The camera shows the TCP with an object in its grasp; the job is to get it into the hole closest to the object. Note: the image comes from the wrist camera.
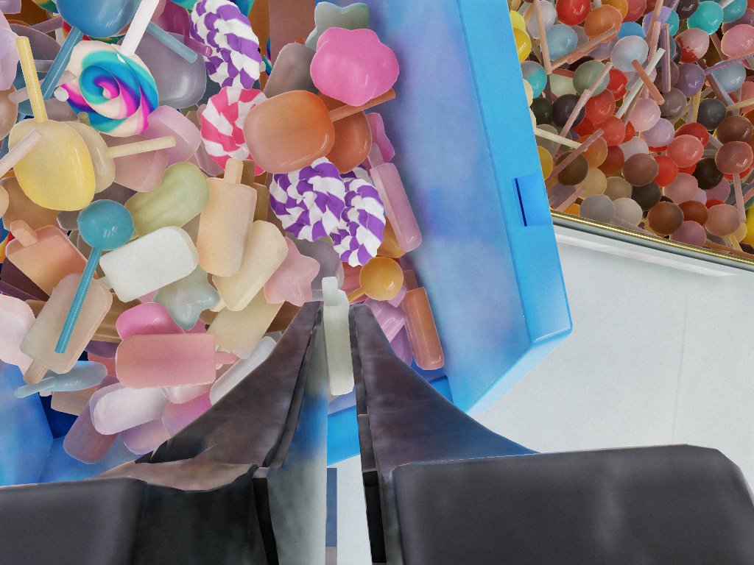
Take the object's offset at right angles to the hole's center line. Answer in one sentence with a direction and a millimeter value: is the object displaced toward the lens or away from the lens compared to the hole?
It is displaced 7.6 mm toward the lens.
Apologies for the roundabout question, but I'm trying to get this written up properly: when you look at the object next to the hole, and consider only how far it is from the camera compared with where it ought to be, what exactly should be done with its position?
Move it farther from the camera
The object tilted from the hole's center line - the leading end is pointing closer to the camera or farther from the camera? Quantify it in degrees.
1° closer
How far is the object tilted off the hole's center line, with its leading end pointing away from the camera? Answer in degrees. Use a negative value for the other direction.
-1
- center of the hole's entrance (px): (317, 508)
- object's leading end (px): (342, 384)
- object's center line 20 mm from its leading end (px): (337, 322)
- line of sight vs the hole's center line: 38°
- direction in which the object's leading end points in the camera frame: [0.04, 0.86, 0.51]
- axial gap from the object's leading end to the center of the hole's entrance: 60.1 mm
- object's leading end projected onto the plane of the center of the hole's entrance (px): (340, 528)
